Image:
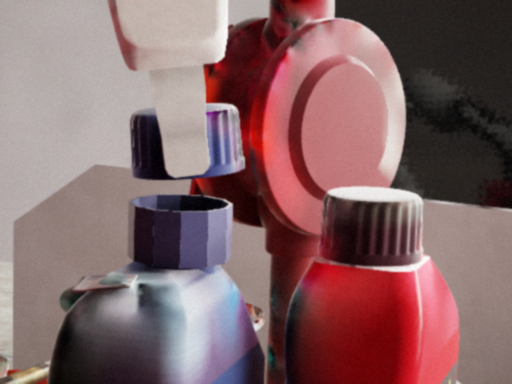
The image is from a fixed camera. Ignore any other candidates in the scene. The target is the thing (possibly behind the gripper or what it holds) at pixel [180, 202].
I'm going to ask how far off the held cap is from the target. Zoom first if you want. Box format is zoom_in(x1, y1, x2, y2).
zoom_in(90, 90, 300, 300)
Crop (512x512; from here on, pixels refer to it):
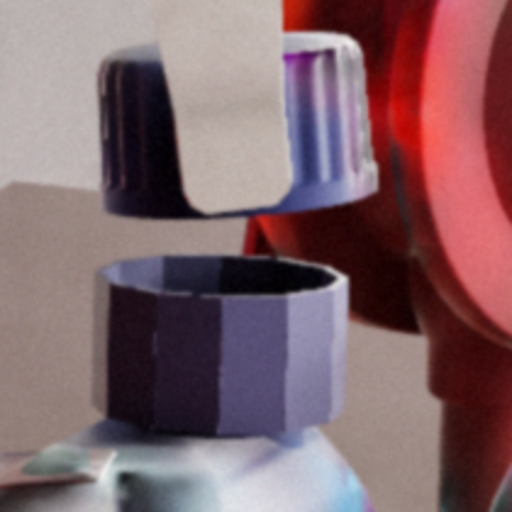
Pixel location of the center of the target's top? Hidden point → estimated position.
(221, 274)
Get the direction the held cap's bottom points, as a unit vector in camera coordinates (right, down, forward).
[0.06, 0.98, 0.16]
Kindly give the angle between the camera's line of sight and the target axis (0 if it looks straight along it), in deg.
80
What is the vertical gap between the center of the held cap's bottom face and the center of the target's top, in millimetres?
10
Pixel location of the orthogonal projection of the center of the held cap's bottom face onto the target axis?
(223, 215)
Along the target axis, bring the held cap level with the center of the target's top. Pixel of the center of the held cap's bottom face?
(238, 254)
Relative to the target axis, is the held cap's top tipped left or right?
Left
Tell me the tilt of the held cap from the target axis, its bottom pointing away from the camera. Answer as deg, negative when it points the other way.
0
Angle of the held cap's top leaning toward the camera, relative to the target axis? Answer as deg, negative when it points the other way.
0
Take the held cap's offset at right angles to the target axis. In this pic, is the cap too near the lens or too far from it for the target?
Too far
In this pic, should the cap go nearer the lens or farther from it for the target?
Nearer
